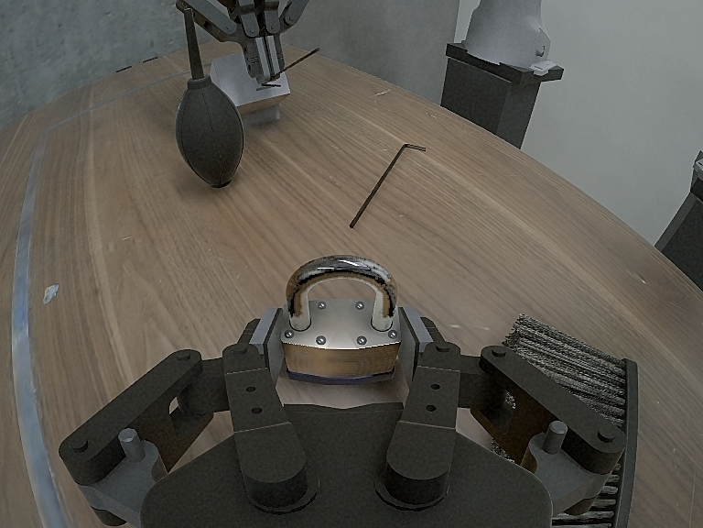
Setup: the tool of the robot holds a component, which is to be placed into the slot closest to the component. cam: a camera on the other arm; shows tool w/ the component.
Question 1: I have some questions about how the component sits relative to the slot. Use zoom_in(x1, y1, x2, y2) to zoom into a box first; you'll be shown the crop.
zoom_in(240, 10, 340, 110)
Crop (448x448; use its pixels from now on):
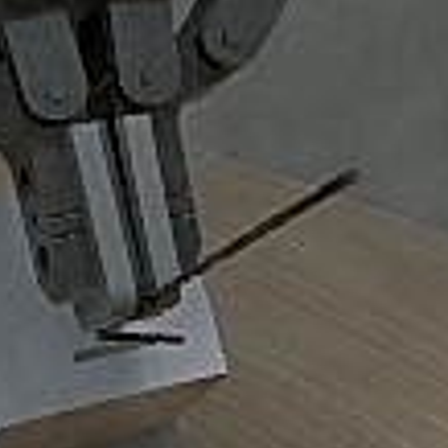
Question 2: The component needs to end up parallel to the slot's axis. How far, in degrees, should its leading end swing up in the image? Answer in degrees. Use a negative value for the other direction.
-4
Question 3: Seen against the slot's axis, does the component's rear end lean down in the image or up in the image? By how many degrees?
down, 4 degrees
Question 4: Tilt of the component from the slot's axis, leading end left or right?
left
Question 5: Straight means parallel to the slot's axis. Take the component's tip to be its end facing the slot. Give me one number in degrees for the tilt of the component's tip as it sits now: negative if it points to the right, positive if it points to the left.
+6°
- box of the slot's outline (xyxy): [71, 332, 164, 363]
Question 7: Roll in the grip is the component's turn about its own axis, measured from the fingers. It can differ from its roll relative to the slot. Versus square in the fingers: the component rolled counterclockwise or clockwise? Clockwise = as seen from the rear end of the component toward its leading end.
clockwise
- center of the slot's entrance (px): [118, 347]
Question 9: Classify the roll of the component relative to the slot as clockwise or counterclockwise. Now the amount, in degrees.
clockwise, 15 degrees
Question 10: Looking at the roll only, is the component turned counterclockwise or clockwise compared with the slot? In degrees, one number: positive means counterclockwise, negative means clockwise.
-15
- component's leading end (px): [137, 339]
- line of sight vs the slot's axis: 20 degrees
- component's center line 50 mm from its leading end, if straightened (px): [202, 262]
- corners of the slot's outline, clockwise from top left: [71, 353], [161, 332], [164, 342], [74, 363]
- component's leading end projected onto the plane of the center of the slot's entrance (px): [131, 346]
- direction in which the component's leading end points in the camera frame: [-0.52, -0.26, 0.81]
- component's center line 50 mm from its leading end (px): [228, 284]
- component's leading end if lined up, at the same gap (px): [124, 339]
